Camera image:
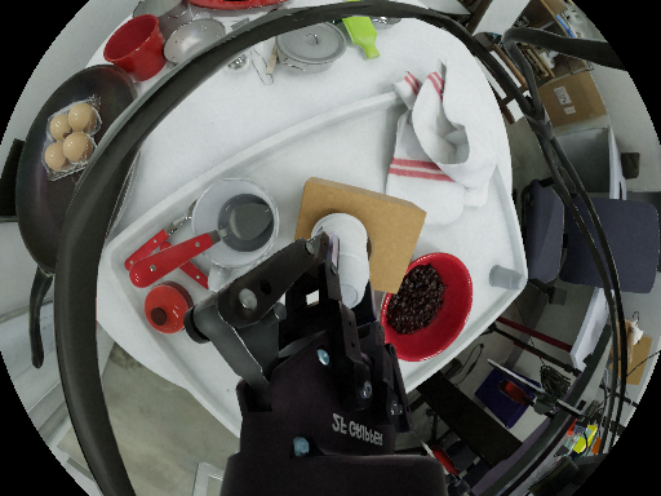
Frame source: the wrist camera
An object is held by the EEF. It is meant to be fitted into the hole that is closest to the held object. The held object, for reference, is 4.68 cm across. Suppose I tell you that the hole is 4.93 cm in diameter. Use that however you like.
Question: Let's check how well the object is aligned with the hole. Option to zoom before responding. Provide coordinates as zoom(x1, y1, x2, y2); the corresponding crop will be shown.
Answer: zoom(270, 160, 420, 310)
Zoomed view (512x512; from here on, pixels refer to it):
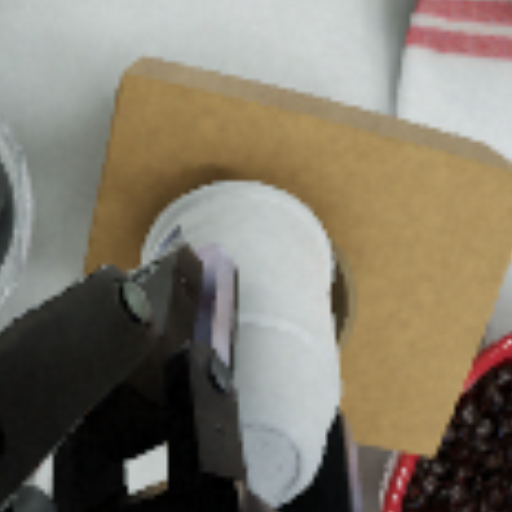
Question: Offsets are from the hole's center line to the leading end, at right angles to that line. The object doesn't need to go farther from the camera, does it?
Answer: Yes, it does.
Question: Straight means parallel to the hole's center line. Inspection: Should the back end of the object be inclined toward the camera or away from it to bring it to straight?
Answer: The back end should be inclined 9° toward the camera.
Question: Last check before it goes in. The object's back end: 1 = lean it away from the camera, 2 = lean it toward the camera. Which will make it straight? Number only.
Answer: 2
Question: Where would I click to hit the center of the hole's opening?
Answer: (254, 307)
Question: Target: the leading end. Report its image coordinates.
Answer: (237, 267)
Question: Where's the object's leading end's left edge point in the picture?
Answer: (142, 273)
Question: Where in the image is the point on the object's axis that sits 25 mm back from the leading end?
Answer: (239, 321)
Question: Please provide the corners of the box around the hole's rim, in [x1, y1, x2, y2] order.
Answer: [160, 216, 347, 390]
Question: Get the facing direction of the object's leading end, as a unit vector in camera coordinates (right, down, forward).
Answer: [0.01, -0.51, 0.86]
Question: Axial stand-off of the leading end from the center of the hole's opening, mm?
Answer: Hard to tell from this far: probably 2 to 24 mm. A closer look would settle it.
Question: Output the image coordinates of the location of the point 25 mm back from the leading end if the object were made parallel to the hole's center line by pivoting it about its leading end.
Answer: (238, 306)
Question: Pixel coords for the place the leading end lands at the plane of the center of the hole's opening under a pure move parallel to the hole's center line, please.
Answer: (236, 256)
